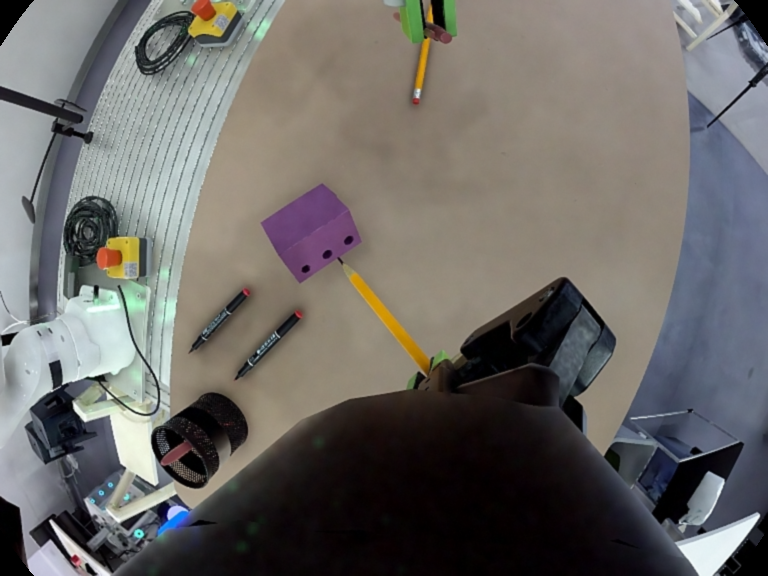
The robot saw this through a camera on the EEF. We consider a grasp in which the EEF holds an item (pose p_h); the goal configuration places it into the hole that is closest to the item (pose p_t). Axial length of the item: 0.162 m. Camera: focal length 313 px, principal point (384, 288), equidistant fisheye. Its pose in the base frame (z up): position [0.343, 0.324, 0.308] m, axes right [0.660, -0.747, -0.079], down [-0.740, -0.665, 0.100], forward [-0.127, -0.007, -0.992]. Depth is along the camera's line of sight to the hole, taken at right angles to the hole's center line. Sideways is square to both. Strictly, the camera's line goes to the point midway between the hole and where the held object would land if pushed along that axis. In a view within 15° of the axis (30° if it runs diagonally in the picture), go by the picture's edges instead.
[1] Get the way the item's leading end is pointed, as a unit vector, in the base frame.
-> [0.03, 0.82, -0.58]

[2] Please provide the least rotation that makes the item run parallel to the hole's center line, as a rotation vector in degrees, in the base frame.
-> [1, 0, 0]
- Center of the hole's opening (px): (327, 254)
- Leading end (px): (337, 257)
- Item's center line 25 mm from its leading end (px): (353, 276)
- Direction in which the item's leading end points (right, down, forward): [-0.55, -0.62, 0.56]
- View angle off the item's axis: 46°
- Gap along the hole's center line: 8.1 mm
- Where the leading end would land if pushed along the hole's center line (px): (333, 251)
